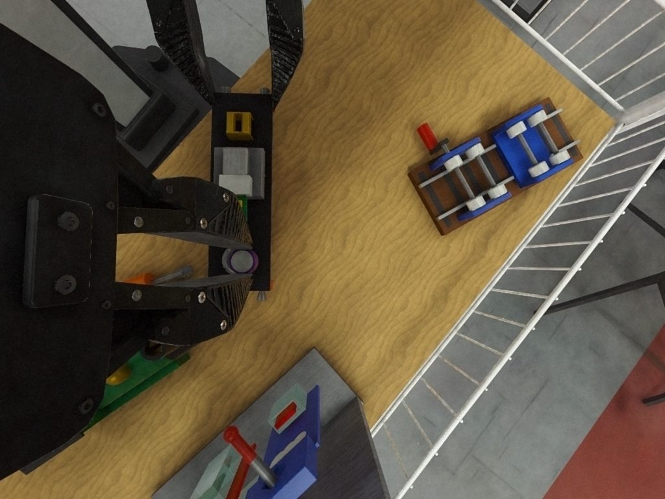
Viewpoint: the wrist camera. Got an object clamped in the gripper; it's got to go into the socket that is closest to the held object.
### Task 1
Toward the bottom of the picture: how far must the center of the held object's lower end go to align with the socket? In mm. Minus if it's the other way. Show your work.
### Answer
Leading end at (245, 261), socket at (237, 260)
Gap along the axis ≈ 15.8 mm
Pushed straight in, it lands at (250, 261)
Its miss has a component of 1.5 px toward the bottom of the picture
Scale that way ≈ 1.32 px/mm
Offset = 1.5 / 1.32 = 1.1 mm
=> -1.1
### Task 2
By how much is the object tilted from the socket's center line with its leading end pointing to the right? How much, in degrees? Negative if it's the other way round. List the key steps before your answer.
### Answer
Leading end at (245, 261)
10 mm back along its center line: (242, 261)
If it were straight, that would be at (242, 261)
The difference has a component of 0.1 px to the left
At about 1.5 px/mm, that's 0.1 / 1.5 = 0.1 mm
Its rear end leans asin(0.1 / 10) = 1° that way, so its leading end points to the right
=> 1
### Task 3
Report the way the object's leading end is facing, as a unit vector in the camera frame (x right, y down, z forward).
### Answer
[-0.04, 0.05, 1.00]
